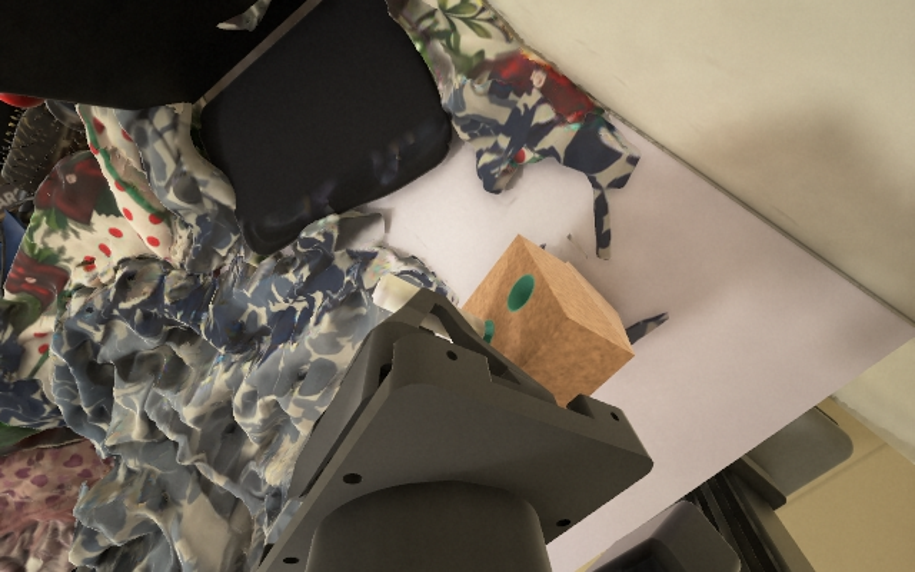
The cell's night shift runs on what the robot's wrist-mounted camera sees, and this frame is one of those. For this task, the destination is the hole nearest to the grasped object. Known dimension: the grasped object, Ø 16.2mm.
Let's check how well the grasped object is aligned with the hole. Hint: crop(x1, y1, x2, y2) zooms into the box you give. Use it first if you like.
crop(350, 250, 510, 410)
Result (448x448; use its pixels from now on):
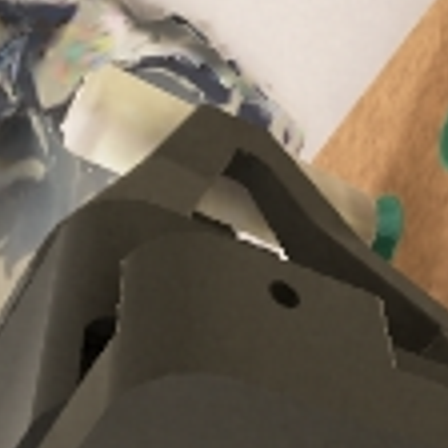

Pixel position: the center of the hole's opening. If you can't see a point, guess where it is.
(369, 245)

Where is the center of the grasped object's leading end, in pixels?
(361, 238)

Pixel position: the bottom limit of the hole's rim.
(348, 291)

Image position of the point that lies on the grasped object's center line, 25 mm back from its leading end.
(244, 181)

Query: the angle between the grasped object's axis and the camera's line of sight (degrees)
68

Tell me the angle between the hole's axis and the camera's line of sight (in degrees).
63

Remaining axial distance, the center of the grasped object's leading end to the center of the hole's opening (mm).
3 mm

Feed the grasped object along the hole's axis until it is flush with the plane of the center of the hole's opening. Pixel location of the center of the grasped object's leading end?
(375, 245)

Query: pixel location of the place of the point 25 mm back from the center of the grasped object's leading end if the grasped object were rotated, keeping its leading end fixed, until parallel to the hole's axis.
(247, 182)

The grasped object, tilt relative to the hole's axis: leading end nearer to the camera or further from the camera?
nearer

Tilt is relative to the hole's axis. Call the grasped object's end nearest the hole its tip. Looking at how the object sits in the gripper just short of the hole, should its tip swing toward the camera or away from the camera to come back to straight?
Its tip should swing 4° away from the camera.
